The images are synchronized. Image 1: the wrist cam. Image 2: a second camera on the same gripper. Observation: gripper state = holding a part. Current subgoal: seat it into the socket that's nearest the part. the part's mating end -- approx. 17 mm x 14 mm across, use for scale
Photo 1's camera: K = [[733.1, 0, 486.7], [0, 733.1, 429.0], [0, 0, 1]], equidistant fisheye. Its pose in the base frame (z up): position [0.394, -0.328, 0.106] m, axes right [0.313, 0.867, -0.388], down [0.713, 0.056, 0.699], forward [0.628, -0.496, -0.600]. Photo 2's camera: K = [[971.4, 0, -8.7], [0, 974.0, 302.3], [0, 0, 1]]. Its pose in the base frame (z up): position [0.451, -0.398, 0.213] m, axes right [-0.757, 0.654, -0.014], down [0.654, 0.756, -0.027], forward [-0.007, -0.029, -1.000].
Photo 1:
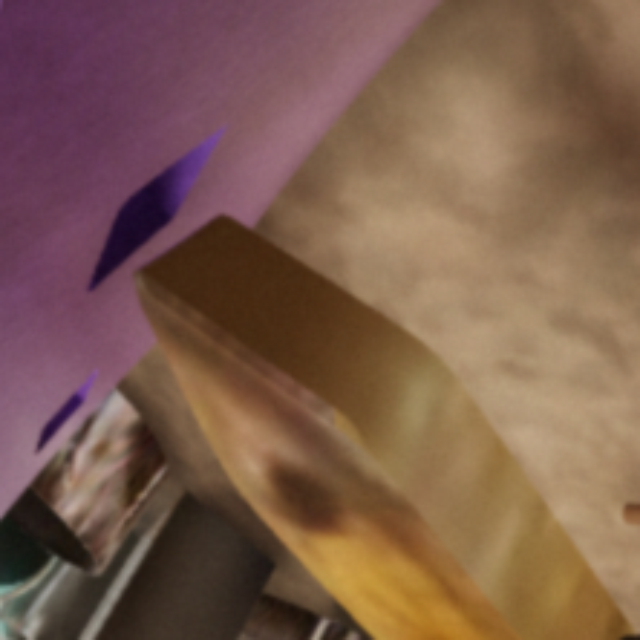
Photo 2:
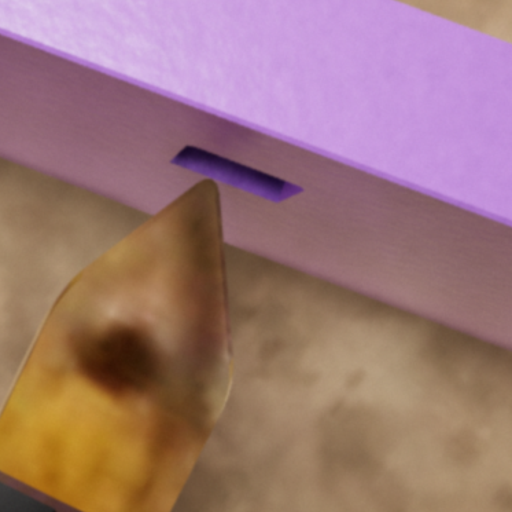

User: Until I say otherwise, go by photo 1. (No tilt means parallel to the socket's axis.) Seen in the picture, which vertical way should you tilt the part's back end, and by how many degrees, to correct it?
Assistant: Up, 8.5°
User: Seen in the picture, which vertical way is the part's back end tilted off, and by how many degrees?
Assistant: Down, 8.5°
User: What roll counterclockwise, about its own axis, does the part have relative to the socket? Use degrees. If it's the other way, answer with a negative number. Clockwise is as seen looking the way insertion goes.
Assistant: 0.0
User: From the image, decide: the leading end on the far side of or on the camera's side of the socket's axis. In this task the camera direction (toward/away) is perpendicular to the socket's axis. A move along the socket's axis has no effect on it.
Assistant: far side
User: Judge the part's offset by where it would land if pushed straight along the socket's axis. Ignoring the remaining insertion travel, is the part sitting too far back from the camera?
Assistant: Yes.
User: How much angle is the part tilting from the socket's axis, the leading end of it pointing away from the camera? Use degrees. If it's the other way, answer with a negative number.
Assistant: -0.5
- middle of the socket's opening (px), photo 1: (151, 212)
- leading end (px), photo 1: (175, 243)
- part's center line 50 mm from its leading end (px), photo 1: (448, 575)
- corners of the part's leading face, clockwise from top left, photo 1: (134, 267), (224, 207), (212, 222), (124, 281)
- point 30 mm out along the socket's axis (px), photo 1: (356, 404)
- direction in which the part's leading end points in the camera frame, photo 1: [-0.58, -0.76, -0.31]
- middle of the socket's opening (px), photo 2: (234, 174)
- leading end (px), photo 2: (202, 189)
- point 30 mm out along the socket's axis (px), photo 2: (165, 357)
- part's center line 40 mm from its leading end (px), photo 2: (93, 423)
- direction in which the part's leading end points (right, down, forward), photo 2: [0.44, -0.89, 0.14]
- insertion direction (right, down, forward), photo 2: [0.36, -0.93, 0.02]
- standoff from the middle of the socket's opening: 3.5 mm
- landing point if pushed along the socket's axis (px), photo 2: (210, 168)
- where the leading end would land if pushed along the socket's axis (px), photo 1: (152, 221)
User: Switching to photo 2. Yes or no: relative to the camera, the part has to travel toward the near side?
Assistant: Yes
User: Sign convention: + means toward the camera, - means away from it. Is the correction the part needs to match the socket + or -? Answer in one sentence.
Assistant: The correction is +.
